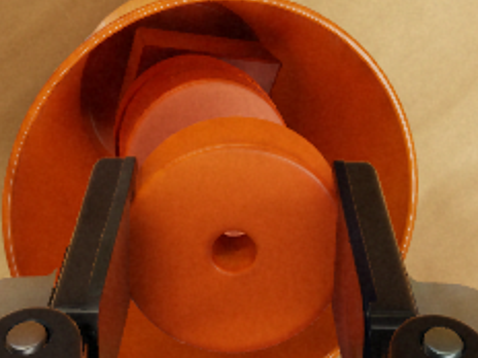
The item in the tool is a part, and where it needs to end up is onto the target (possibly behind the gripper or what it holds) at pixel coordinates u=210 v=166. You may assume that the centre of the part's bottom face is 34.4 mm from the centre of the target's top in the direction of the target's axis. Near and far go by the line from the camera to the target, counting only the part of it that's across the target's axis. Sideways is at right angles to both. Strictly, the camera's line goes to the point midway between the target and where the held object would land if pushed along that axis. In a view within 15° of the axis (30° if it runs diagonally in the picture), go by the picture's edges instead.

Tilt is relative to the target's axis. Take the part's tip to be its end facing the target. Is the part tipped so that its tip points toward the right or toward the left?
Its tip points toward the right.
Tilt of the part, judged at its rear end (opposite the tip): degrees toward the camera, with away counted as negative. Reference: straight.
-6°
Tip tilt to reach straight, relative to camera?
6° away from the camera.
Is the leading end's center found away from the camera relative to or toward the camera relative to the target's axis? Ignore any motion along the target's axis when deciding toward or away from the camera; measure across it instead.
Toward
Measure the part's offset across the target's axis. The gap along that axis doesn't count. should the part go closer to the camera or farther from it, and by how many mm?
farther from the camera, 3.6 mm
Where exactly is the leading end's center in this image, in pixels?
(234, 215)
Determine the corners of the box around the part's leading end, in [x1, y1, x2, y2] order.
[126, 114, 342, 312]
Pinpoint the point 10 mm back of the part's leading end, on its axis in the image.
(234, 252)
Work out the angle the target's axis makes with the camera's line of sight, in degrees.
21 deg
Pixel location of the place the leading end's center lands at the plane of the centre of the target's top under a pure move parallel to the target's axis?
(207, 149)
